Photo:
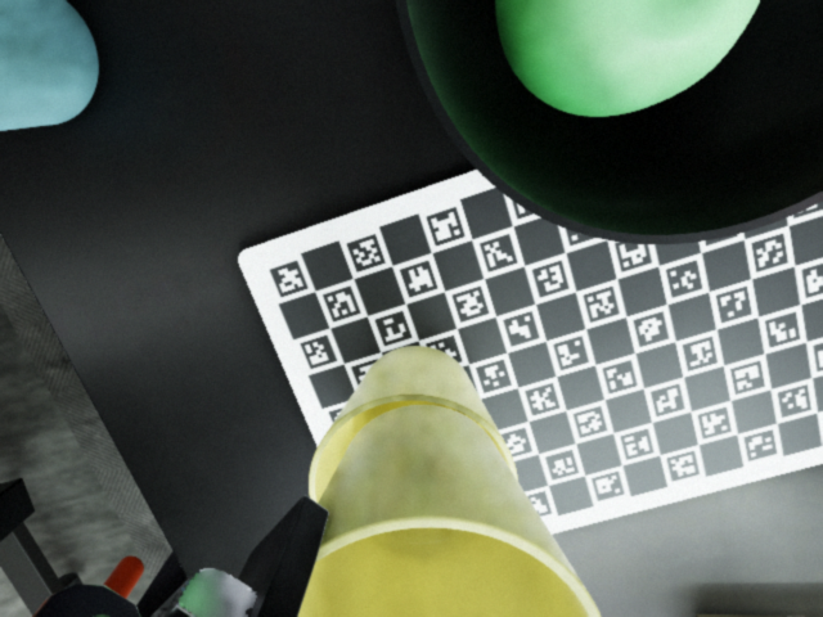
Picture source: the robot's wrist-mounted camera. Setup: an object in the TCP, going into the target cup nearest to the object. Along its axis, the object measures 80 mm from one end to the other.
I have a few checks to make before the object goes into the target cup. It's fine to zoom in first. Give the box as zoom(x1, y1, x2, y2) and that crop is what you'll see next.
zoom(150, 117, 650, 617)
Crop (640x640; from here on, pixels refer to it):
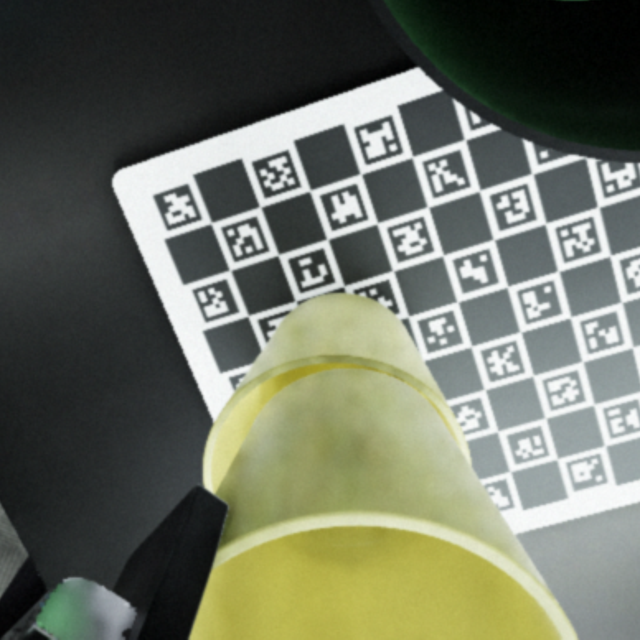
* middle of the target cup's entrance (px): (336, 478)
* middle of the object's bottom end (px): (348, 462)
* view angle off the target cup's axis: 34°
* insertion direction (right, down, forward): [0.03, -0.27, 0.96]
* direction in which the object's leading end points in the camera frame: [0.00, -0.23, 0.97]
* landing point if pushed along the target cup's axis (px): (348, 452)

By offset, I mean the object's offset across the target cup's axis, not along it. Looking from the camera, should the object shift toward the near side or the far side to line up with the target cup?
Far side

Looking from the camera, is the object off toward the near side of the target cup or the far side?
Near side

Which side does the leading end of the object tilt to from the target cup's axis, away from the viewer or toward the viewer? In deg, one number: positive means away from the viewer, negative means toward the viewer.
3

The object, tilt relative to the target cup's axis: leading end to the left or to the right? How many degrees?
left, 1°
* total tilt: 3°
